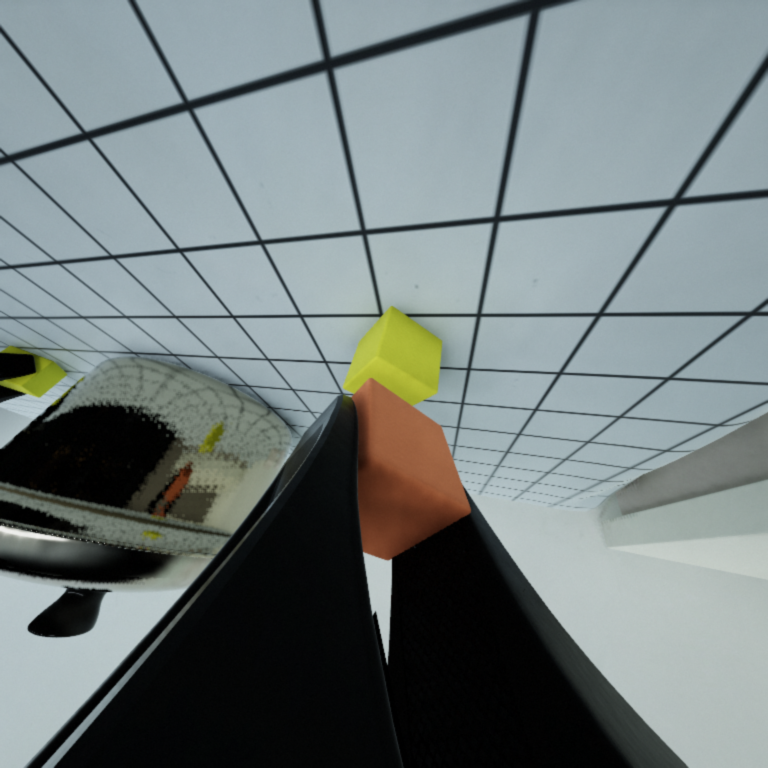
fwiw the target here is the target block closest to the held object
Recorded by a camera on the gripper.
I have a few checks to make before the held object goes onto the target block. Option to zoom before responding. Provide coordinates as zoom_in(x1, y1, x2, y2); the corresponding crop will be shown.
zoom_in(260, 200, 620, 560)
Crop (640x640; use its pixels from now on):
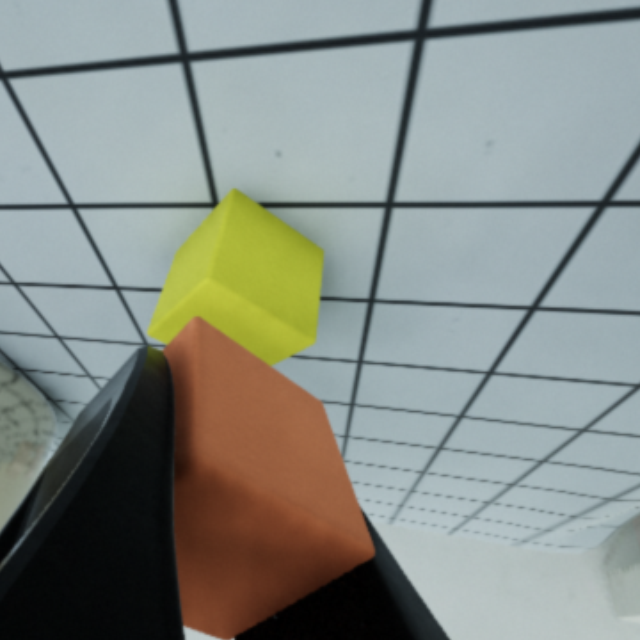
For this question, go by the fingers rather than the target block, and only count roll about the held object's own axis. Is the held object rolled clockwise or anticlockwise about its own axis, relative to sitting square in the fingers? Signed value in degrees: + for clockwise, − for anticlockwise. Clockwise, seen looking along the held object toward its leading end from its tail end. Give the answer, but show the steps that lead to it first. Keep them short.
Across its leading end, its midline runs from (142, 369) to (268, 445)
Square in the fingers, that would run from (142, 369) to (268, 445)
So it's rolled about 0°
Final answer: 0
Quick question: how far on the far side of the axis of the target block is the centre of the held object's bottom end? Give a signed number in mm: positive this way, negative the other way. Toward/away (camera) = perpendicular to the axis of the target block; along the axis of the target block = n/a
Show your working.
Leading end at (209, 410), target block at (225, 340)
Gap along the axis ≈ 26.1 mm
Pushed straight on, it lands at (232, 312)
Its miss has a component of 28.7 px nearer to the camera
Scale that way ≈ 2.19 px/mm
Offset = 28.7 / 2.19 = 13.1 mm
Final answer: -13.1
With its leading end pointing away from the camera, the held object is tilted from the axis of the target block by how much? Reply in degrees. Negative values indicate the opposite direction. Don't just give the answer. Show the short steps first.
If it were straight, the held object would be seen about 67° from end-on
It's seen about 43° from end-on
Its tail end leans 67 - 43 = 24° nearer to the camera, so its leading end points further from the camera
Final answer: 24
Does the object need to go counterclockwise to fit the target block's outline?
Yes
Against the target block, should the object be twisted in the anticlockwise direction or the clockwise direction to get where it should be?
anticlockwise
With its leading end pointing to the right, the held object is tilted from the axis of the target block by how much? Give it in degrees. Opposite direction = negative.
-10
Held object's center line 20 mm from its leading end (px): (212, 491)
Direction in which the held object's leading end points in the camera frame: [-0.04, -0.53, 0.85]
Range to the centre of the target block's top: 11.6 cm
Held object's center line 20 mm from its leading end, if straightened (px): (186, 509)
